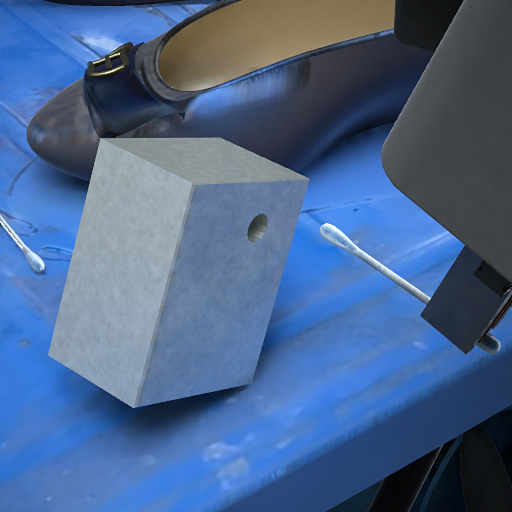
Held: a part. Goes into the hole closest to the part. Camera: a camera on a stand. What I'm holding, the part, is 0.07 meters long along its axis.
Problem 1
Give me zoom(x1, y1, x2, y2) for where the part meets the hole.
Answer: zoom(180, 70, 400, 290)
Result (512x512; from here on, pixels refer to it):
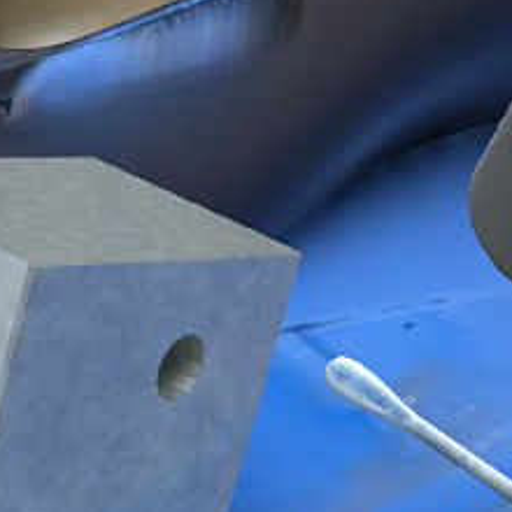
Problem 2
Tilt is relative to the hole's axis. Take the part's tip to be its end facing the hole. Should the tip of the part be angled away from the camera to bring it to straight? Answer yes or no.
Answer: no
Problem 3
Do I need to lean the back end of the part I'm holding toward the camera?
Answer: No.
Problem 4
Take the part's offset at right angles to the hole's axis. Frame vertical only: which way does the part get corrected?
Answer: Toward the bottom
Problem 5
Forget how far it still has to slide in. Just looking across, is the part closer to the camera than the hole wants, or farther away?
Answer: closer
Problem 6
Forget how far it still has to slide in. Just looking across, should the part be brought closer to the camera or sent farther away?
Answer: farther away
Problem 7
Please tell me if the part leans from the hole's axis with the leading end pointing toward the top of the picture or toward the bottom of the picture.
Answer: Up
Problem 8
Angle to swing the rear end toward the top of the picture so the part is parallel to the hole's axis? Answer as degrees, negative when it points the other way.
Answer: 7
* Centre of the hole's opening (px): (180, 367)
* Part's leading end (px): (331, 367)
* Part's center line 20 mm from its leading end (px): (438, 440)
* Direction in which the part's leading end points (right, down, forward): [-0.60, -0.45, 0.67]
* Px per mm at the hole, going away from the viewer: 4.5
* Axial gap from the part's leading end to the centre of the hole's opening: 25 mm
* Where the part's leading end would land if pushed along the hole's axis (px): (178, 293)
